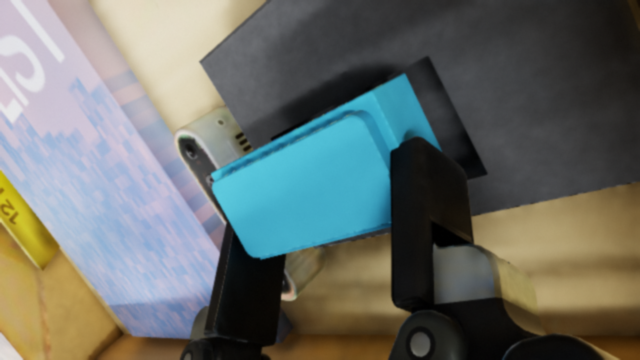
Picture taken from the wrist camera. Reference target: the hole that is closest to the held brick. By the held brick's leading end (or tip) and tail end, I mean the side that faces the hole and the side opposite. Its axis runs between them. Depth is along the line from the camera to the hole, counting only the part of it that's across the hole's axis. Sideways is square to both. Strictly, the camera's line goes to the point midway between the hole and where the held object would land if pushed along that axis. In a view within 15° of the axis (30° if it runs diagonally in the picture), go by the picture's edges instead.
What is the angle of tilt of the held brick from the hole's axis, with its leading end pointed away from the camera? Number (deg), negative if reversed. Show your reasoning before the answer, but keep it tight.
Leading end at (339, 165)
20 mm back along its center line: (302, 192)
If it were straight, that would be at (301, 199)
The difference has a component of 4.2 px nearer to the camera
At about 2.44 px/mm, that's 4.2 / 2.44 = 1.7 mm
Its tail end leans asin(1.7 / 20) = 5° that way, so its leading end points further from the camera
Final answer: 5
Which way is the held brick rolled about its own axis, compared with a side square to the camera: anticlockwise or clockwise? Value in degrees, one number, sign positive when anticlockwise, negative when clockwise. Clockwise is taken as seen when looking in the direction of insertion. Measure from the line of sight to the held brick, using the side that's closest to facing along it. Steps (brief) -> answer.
Across its leading end, its midline runs from (315, 118) to (362, 211)
Square to the camera, that would run from (308, 123) to (370, 208)
So it's rolled about 12° clockwise
Final answer: -12
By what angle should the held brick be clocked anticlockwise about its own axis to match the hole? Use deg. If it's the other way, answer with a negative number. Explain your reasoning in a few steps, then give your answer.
Across its leading end, its midline runs from (315, 118) to (362, 211)
Matched to the hole, that would run from (315, 118) to (362, 211)
So it's rolled about 0°
Final answer: 0
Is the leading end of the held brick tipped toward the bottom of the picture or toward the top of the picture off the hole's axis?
down
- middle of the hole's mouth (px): (363, 153)
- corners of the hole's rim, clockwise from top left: (270, 138), (428, 55), (488, 174), (319, 220)
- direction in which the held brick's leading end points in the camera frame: [0.53, -0.39, 0.76]
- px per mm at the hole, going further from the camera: 2.4
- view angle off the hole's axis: 39 degrees
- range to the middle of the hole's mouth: 14.2 cm
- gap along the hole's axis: 12.3 mm
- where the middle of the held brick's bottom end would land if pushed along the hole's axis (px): (358, 148)
